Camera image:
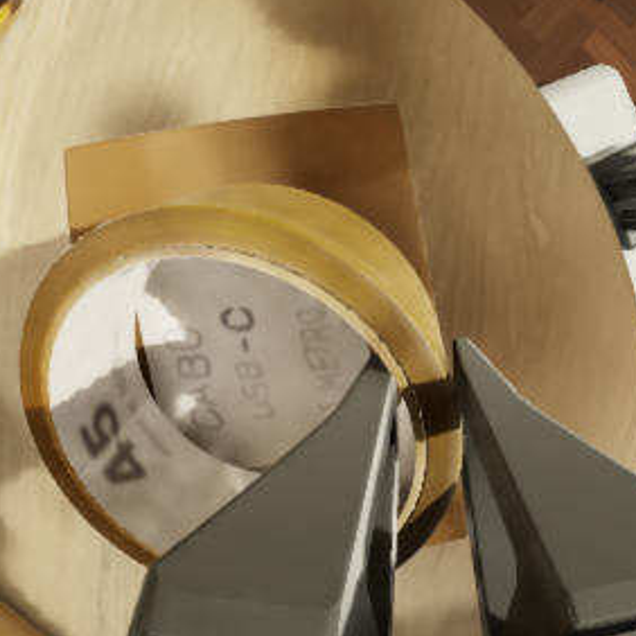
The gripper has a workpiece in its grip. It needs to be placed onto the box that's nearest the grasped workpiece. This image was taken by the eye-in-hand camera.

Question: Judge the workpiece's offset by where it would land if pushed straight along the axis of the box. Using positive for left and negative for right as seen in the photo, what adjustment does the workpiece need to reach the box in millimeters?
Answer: +3.8 mm

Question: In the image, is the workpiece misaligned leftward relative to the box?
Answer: No

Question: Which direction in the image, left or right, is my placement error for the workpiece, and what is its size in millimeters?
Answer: Right, 3.8 mm

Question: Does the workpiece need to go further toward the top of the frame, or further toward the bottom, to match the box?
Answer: Further toward the bottom

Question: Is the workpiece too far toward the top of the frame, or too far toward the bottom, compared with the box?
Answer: Too far toward the top

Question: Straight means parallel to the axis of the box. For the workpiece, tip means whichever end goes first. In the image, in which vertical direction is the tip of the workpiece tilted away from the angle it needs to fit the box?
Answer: Up

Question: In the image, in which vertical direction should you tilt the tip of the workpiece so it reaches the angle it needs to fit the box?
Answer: Down

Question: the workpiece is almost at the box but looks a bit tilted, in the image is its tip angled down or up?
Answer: its tip is angled up.

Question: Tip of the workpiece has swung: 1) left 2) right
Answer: 2
